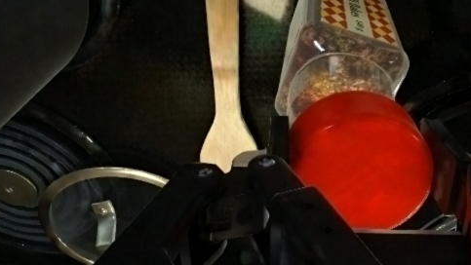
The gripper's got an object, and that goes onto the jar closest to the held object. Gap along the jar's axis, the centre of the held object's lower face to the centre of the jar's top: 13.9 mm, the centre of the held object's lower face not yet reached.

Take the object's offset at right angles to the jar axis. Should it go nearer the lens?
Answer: Yes
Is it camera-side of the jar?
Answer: No.
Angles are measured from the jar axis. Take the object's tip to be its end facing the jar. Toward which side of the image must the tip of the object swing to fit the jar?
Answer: Right
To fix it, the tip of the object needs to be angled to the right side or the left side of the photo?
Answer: It needs to be angled to the right side.
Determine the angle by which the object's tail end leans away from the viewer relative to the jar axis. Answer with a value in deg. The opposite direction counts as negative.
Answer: -9
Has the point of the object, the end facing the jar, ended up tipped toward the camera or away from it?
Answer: Away from it
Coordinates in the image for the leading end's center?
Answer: x=351, y=152
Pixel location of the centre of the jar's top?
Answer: x=341, y=126
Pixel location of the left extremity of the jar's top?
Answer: x=285, y=131
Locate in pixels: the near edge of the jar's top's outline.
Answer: x=337, y=77
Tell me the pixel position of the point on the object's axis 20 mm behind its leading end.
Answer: x=359, y=179
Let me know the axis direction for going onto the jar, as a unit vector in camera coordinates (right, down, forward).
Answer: [0.06, -0.55, 0.83]
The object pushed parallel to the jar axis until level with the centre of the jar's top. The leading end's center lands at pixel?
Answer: x=349, y=132
